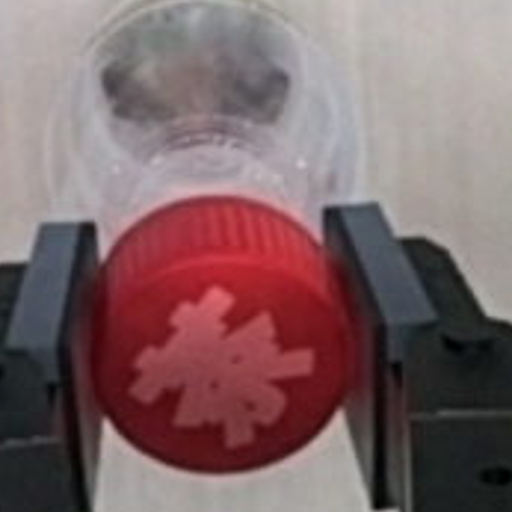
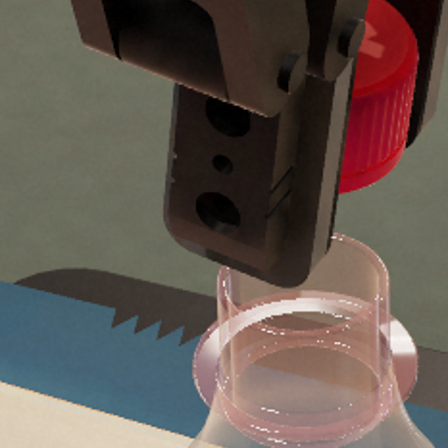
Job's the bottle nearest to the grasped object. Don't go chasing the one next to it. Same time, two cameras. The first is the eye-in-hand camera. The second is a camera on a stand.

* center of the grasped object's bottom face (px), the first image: (215, 307)
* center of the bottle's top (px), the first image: (212, 247)
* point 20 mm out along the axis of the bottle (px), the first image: (215, 289)
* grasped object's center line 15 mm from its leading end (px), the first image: (221, 368)
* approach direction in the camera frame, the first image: [0.00, -0.06, 1.00]
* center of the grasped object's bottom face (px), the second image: (299, 127)
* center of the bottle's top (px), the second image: (303, 281)
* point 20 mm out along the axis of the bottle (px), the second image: (300, 167)
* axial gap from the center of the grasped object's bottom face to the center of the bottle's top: 26.9 mm
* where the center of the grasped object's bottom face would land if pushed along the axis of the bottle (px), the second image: (303, 281)
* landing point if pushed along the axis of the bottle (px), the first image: (211, 248)

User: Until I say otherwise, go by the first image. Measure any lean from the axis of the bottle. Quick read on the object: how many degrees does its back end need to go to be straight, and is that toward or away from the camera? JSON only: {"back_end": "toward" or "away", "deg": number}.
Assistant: {"back_end": "toward", "deg": 9}

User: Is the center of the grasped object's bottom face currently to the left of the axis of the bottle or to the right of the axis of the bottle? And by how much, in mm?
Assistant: left, 0.1 mm
